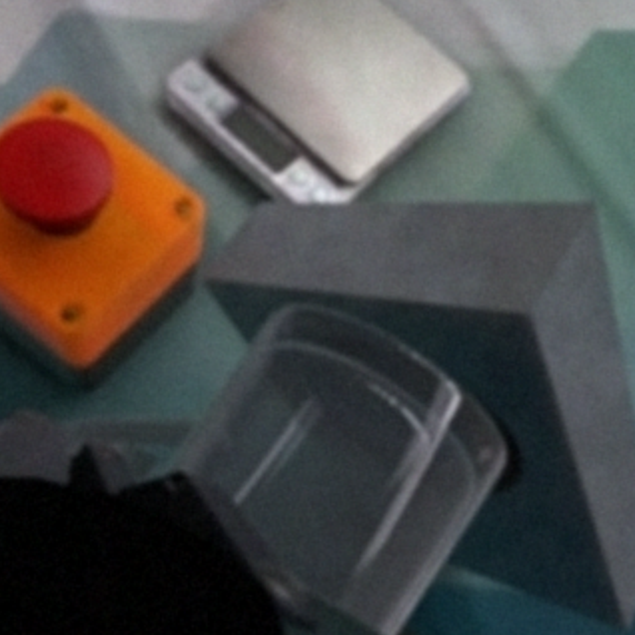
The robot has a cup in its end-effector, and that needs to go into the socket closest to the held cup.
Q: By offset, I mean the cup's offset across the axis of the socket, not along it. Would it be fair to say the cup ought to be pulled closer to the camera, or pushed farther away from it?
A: pushed
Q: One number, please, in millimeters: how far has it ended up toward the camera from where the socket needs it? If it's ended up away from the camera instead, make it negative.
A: +22.1 mm
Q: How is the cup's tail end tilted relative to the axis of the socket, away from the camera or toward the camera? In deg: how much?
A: away, 7 deg
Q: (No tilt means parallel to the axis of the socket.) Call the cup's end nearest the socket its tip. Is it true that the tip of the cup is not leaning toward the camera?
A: No
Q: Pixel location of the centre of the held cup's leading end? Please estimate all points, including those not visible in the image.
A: (384, 393)
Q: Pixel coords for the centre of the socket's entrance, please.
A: (405, 421)
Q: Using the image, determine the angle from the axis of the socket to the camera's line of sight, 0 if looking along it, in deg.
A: 65 deg
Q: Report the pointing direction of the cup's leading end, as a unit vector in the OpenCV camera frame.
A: [0.55, -0.80, 0.22]
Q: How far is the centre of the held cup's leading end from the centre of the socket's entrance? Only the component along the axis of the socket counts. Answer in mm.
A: 6.6 mm
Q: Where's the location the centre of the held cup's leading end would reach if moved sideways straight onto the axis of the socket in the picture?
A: (394, 439)
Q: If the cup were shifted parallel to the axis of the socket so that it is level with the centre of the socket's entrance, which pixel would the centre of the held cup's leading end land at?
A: (396, 374)
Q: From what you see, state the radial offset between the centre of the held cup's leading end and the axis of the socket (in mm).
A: 23.9 mm
